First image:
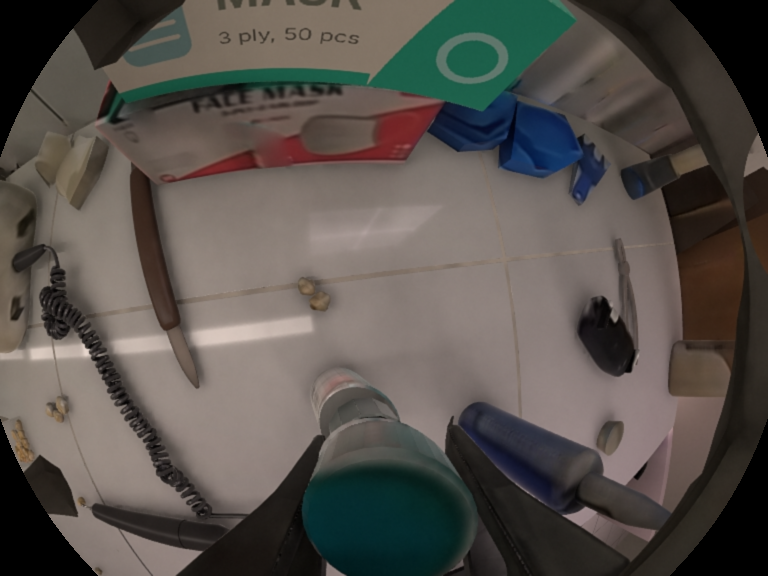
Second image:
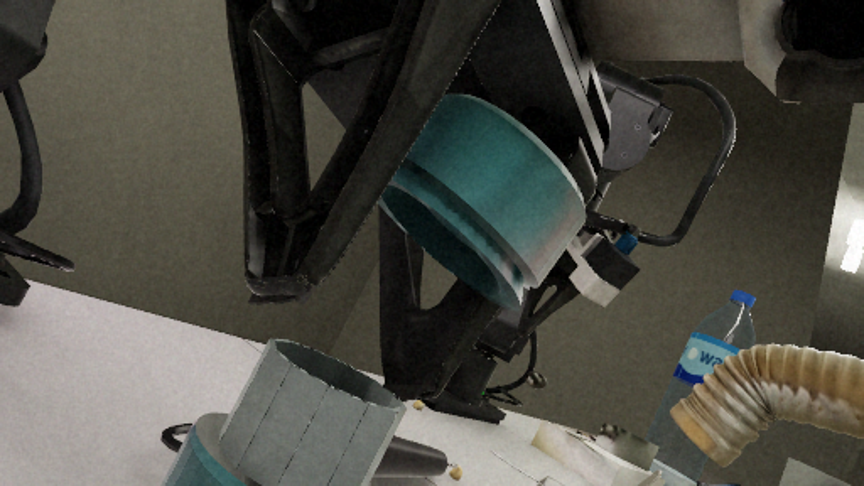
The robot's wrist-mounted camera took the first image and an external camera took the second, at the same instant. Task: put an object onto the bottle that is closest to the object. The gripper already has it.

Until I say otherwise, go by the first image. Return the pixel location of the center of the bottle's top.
(372, 448)
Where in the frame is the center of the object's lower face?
(385, 486)
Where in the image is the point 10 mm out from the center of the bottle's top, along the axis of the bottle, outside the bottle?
(378, 460)
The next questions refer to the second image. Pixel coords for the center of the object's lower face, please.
(437, 241)
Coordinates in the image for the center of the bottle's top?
(338, 373)
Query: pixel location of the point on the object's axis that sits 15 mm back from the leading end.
(484, 190)
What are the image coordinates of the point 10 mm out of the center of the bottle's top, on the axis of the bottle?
(361, 328)
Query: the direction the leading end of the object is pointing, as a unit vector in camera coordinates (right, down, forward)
[-0.66, 0.72, -0.20]
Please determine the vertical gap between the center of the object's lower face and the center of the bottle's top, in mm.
32.9
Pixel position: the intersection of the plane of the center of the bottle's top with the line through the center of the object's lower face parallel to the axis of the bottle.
(362, 387)
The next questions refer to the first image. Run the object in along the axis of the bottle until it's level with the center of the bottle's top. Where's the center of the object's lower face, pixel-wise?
(363, 438)
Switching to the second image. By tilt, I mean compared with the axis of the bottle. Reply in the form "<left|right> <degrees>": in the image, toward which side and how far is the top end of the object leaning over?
right 15
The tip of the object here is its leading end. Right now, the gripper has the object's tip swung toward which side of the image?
Left
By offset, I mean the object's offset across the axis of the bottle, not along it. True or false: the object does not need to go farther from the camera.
False
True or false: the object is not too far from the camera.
True
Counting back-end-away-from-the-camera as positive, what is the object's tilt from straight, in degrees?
6 degrees
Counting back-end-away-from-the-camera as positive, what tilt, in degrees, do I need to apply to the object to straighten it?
-6 degrees
